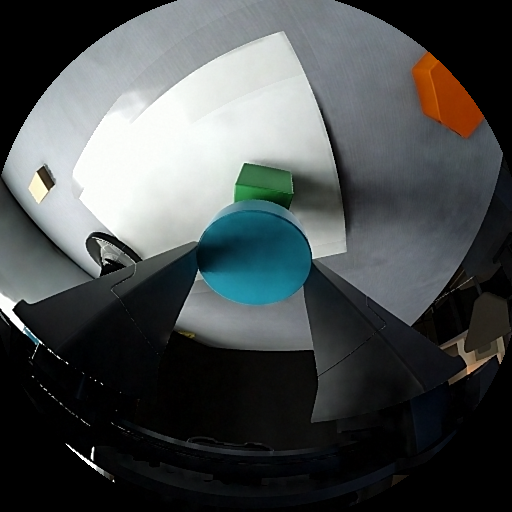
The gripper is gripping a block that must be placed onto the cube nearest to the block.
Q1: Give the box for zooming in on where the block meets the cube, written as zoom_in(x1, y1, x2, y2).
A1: zoom_in(170, 160, 330, 320)
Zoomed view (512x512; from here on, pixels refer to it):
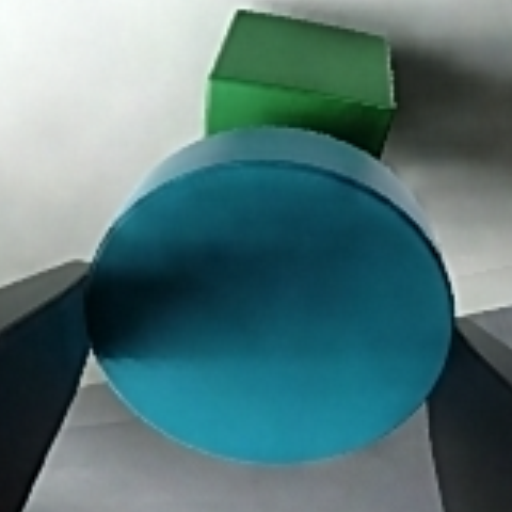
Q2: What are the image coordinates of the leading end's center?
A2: (272,285)
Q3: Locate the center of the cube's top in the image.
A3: (288,166)
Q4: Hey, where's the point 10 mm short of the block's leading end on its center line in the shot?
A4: (268,324)
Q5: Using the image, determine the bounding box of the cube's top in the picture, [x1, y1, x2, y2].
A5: [196, 75, 398, 243]
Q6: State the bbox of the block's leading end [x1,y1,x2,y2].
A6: [111, 124, 437, 405]
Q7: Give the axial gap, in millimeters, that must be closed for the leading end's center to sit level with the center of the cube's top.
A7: 12 mm
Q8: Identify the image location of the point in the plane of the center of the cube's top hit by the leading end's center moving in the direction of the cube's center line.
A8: (280,231)
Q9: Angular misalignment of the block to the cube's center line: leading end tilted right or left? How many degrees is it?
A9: 1 deg left
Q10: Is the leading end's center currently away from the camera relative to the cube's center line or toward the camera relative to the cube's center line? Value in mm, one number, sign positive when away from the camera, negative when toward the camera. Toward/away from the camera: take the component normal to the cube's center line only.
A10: 14
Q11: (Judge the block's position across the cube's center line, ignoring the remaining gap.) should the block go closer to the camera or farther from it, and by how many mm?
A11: closer to the camera, 14 mm
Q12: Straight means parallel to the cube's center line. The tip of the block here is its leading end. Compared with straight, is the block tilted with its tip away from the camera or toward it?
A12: It's tilted with its tip away from the camera.
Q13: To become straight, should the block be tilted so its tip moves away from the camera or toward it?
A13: It should be tilted so its tip moves toward the camera.
